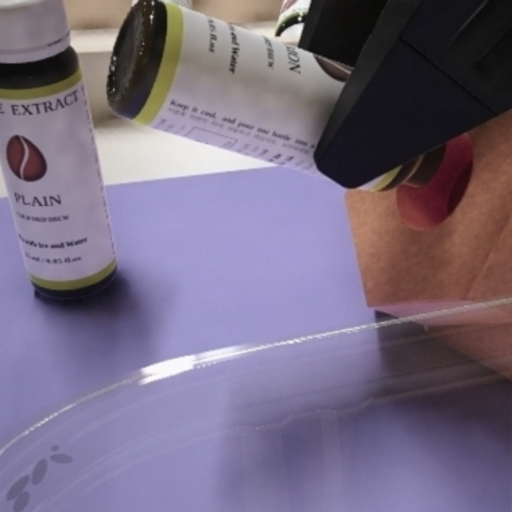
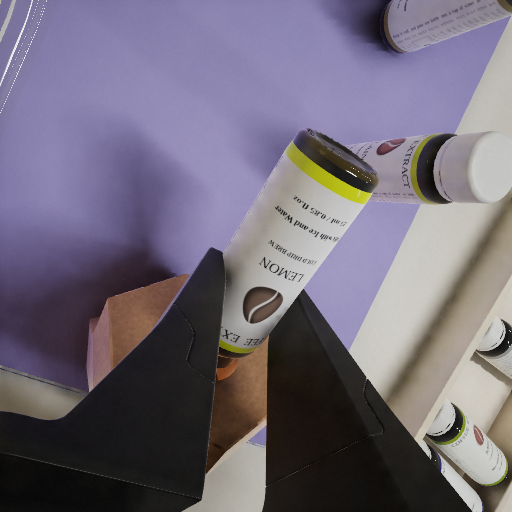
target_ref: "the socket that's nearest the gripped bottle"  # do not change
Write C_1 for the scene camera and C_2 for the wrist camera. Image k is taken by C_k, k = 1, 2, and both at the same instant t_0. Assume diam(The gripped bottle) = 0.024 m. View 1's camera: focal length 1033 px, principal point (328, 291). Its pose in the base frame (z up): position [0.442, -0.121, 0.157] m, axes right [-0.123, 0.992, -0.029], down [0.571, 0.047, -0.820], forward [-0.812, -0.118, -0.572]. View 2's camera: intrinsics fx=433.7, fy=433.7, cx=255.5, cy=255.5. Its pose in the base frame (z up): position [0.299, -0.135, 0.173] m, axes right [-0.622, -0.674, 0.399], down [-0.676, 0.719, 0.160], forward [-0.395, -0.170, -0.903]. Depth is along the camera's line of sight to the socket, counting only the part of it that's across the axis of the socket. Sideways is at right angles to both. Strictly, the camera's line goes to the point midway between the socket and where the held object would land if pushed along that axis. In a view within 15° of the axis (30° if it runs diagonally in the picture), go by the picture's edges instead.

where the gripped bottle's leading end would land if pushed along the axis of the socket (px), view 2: (203, 358)

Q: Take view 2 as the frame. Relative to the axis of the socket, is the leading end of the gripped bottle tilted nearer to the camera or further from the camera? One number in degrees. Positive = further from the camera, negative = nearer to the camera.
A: -7

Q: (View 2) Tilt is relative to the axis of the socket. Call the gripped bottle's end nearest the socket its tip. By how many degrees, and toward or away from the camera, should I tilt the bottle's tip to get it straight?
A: 7 degrees, away from the camera.

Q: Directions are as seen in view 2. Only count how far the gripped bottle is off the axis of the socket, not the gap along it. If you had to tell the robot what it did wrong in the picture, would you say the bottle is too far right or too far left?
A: I'd say it's too far right.
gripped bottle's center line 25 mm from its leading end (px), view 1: (328, 120)
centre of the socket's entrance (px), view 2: (203, 346)
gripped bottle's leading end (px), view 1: (425, 151)
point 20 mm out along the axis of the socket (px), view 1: (365, 148)
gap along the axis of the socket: 5.9 mm
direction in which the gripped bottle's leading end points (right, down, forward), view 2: [-0.49, 0.76, 0.42]
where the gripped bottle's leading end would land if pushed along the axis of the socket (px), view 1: (444, 160)
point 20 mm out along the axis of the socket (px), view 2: (229, 306)
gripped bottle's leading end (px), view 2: (210, 347)
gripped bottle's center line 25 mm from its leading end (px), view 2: (250, 288)
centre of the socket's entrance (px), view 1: (433, 177)

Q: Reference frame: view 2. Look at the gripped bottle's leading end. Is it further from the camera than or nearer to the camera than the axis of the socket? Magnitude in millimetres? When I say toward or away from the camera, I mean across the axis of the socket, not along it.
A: nearer, 4.2 mm

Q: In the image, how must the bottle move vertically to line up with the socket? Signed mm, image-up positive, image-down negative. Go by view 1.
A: -4.5 mm

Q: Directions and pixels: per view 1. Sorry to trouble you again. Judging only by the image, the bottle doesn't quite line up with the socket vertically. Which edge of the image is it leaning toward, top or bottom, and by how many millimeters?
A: Top, 4.5 mm

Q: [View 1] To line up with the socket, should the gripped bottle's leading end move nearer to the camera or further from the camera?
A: further

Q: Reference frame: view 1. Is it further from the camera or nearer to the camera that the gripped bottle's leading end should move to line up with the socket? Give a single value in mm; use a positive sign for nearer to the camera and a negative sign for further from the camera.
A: -1.4
